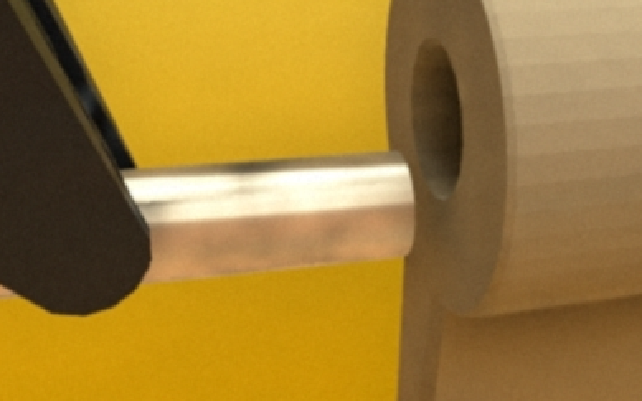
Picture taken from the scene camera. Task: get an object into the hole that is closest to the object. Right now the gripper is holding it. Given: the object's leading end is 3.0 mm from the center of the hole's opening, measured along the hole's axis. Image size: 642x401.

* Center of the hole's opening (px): (435, 117)
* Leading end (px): (399, 203)
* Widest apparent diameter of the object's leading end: 105 px
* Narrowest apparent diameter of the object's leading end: 29 px
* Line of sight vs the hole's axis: 72 degrees
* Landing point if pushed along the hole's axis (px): (433, 199)

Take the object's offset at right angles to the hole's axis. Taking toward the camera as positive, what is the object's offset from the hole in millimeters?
-2.4 mm

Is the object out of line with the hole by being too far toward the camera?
No

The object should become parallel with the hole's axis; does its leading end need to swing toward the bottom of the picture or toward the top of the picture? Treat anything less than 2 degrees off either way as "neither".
neither
